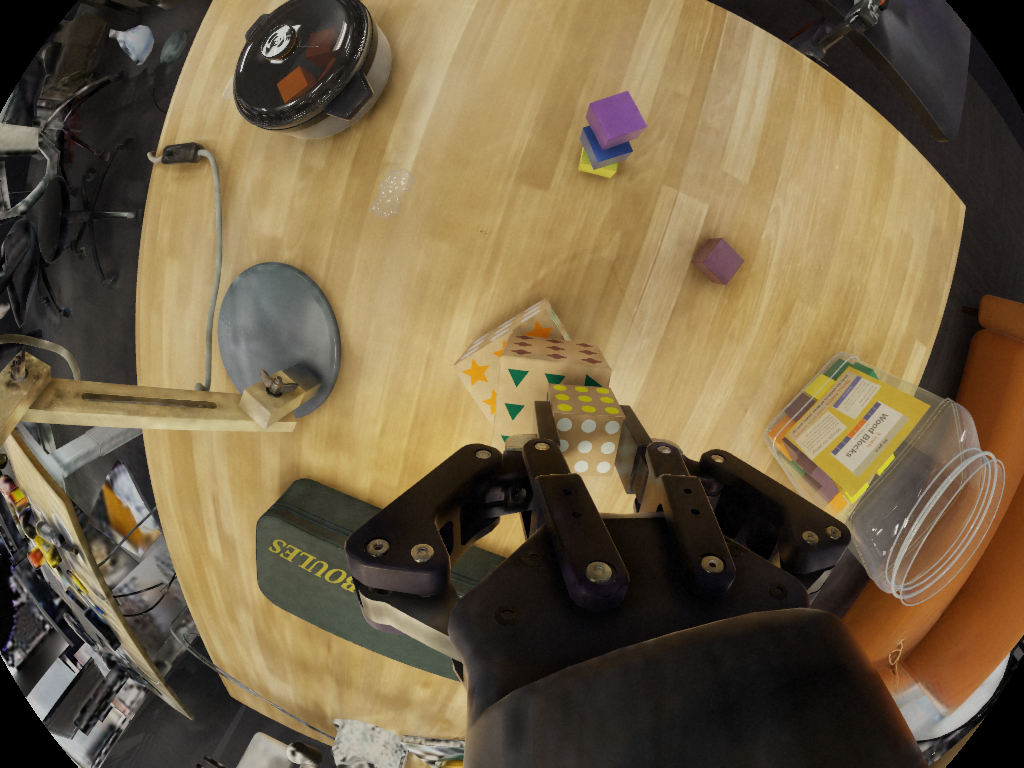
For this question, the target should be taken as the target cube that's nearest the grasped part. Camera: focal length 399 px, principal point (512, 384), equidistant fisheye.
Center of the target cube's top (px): (549, 414)
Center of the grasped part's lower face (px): (575, 413)
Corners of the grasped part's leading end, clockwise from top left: (547, 382), (610, 387), (600, 441), (541, 438)
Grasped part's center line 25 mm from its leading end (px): (583, 441)
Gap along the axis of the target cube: 8 mm
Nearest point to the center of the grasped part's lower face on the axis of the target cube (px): (549, 420)
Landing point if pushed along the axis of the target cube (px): (574, 407)

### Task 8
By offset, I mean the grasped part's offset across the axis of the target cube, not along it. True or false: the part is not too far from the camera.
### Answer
True

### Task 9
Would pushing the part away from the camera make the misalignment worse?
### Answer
No

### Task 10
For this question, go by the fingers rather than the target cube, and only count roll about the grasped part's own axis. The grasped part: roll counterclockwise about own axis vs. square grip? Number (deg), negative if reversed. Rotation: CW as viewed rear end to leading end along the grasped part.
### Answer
-1.0

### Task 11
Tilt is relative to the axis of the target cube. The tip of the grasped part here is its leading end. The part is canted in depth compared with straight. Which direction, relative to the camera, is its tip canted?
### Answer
Toward the camera

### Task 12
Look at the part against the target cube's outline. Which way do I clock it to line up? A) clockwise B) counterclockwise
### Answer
A

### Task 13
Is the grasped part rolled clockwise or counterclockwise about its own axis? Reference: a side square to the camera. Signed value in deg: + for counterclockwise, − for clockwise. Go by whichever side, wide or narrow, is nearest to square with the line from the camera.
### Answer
-22.2
